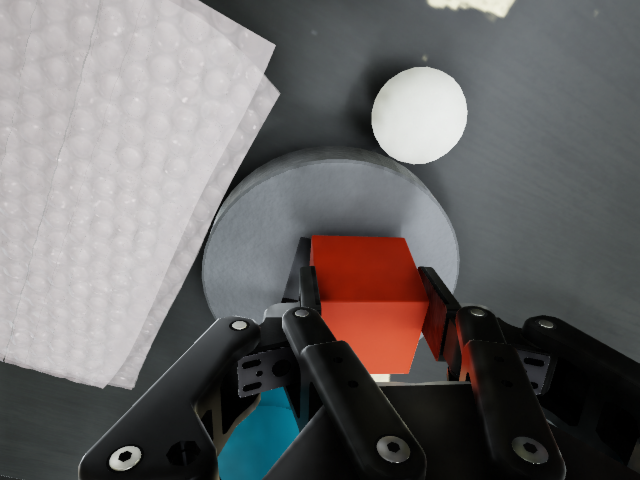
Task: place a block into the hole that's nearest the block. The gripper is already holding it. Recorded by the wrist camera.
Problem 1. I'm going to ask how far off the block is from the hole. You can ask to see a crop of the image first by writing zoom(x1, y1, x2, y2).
zoom(230, 100, 490, 360)
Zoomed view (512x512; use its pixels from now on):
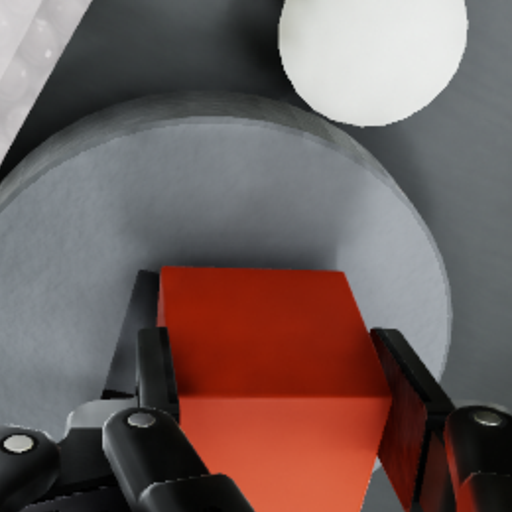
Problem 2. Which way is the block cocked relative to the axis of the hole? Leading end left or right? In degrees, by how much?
1° right
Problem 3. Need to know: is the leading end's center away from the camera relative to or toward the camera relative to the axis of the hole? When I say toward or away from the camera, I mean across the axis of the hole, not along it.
Toward
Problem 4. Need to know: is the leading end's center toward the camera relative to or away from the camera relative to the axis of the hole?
Toward
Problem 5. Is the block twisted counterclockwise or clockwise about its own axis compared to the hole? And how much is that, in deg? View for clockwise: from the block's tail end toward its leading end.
12° counterclockwise
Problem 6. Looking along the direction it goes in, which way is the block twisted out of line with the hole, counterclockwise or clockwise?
It's twisted 12° counterclockwise out of line.
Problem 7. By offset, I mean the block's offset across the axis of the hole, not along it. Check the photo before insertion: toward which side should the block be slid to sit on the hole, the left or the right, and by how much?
The left, 11 mm
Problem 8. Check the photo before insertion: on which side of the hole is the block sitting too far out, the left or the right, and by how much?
The right, 11 mm
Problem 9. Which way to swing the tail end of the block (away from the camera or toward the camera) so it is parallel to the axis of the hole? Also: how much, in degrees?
6° toward
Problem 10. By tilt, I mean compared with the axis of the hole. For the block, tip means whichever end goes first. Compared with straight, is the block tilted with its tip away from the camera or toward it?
It's tilted with its tip toward the camera.
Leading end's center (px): [242, 338]
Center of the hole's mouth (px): [201, 361]
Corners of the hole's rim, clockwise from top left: [139, 268], [313, 306], [256, 441], [96, 412]
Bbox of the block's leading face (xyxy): [150, 264, 344, 403]
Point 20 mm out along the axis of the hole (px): [208, 410]
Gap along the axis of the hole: 5 mm
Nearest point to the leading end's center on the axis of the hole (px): [203, 371]
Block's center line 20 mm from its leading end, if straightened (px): [254, 387]
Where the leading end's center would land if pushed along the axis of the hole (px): [240, 328]
